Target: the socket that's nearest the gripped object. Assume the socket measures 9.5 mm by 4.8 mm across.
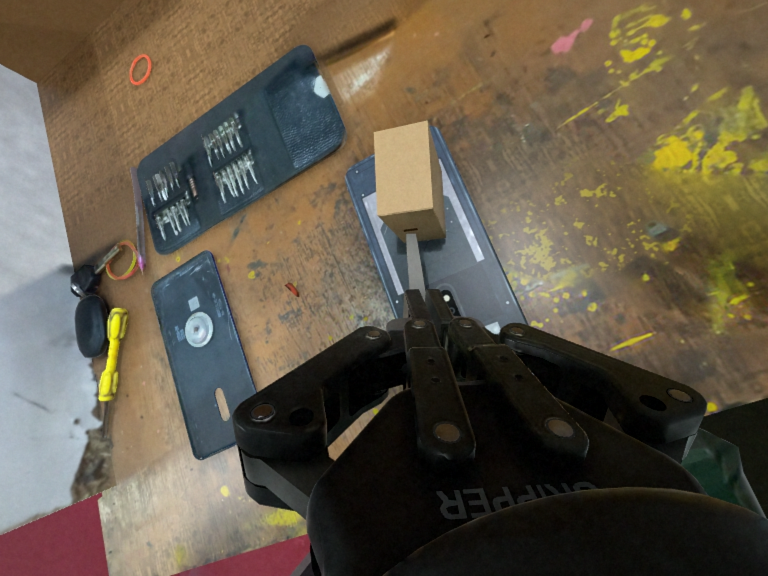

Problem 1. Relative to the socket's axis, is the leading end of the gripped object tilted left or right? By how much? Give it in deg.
left, 3°
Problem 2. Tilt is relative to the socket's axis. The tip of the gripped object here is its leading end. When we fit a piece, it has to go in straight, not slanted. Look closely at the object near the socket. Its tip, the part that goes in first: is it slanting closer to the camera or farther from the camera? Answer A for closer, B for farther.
B
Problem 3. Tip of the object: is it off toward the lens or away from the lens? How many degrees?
Away from the lens, 23°
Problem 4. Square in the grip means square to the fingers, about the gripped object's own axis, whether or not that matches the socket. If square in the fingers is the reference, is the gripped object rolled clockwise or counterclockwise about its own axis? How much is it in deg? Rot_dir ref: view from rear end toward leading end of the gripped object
Can't tell exactly from this view: somewhere between 31° clockwise and 7° counterclockwise. A closer look or another angle would help.
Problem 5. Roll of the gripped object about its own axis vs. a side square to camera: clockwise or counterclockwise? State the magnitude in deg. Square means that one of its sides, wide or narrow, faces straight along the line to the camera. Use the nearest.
Hard to tell from this view: probably between 23° clockwise and 15° counterclockwise. A closer look or another angle would help.
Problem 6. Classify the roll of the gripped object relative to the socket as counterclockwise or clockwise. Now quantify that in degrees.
Can't tell exactly from this view: probably between 48° clockwise and 10° clockwise. A closer look or another angle would help.
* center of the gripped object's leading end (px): (410, 234)
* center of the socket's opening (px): (410, 230)
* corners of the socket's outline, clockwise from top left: (401, 229), (416, 227), (418, 230), (403, 231)
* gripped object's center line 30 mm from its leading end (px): (415, 276)
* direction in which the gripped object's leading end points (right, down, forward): [-0.05, -0.86, 0.50]
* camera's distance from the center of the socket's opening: 21.1 cm
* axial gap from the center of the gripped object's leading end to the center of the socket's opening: 0.49 cm
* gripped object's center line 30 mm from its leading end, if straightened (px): (413, 283)
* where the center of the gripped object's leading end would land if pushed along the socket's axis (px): (410, 226)
